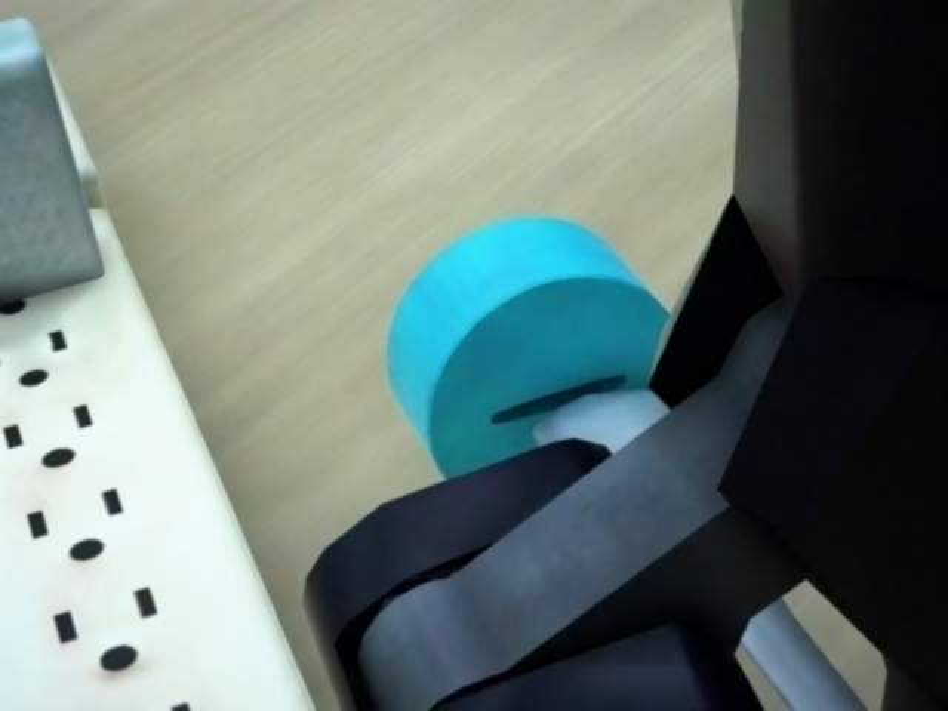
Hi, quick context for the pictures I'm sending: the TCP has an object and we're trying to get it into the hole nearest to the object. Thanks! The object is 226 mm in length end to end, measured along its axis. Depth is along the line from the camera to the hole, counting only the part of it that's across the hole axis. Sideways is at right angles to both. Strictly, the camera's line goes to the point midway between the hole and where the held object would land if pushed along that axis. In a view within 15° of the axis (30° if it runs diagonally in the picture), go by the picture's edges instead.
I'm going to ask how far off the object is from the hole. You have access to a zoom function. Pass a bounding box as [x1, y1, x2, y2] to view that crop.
[420, 200, 910, 690]
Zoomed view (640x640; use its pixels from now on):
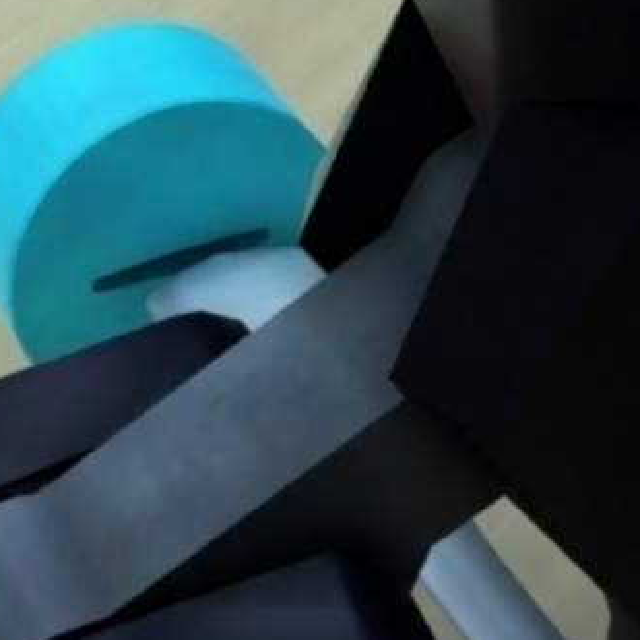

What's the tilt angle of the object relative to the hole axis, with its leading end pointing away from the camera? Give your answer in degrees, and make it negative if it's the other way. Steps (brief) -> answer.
Leading end at (217, 260)
50 mm back along its center line: (376, 483)
If it were straight, that would be at (395, 491)
The difference has a component of 17.8 px toward the camera
At about 6.8 px/mm, that's 17.8 / 6.8 = 2.6 mm
Its tail end leans asin(2.6 / 50) = 3° that way, so its leading end points away from the camera
Answer: +3

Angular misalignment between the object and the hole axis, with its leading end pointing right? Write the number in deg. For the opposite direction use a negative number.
+1

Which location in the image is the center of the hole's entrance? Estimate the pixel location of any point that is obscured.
(181, 260)

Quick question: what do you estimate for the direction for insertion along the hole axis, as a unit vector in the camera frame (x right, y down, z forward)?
[-0.33, -0.48, 0.81]

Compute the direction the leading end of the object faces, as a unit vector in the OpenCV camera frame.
[-0.29, -0.46, 0.84]

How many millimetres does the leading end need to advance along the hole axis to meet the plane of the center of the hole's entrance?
2.9 mm

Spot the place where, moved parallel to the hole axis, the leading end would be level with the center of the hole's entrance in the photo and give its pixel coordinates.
(208, 248)
